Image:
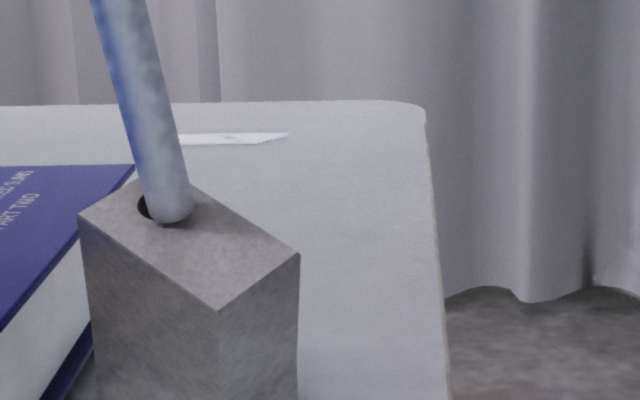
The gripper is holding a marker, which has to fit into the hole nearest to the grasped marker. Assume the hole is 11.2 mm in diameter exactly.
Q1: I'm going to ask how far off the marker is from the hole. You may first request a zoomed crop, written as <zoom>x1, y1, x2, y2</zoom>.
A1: <zoom>70, 60, 260, 250</zoom>
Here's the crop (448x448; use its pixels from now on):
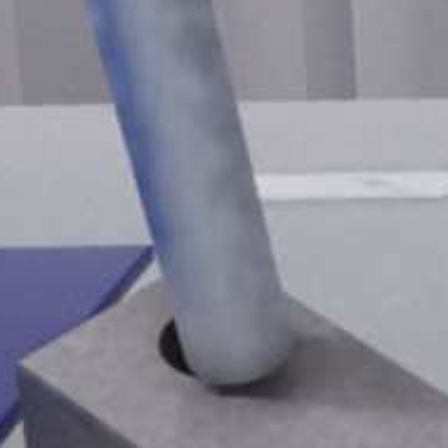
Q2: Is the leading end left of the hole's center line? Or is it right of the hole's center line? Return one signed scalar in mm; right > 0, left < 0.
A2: 2.0
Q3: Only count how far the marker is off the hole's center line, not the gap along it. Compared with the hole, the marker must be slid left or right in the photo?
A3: Left
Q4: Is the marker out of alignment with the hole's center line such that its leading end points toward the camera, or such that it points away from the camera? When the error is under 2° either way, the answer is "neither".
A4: neither
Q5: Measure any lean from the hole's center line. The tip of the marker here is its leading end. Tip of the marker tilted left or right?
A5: Right
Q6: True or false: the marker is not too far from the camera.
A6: True
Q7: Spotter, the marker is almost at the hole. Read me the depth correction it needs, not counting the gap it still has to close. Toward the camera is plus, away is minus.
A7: -3.2 mm
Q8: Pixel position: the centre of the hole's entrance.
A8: (218, 340)
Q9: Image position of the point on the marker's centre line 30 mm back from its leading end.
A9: (173, 95)
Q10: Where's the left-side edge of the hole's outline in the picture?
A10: (158, 344)
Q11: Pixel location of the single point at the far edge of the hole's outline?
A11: (215, 303)
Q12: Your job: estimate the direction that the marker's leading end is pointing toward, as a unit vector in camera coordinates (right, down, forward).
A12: [0.11, 0.74, 0.66]
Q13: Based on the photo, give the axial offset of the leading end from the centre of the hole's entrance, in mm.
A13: 1.2 mm
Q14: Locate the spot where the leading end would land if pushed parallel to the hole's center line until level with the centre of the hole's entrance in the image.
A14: (241, 361)
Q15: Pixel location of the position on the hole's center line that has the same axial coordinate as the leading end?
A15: (217, 331)
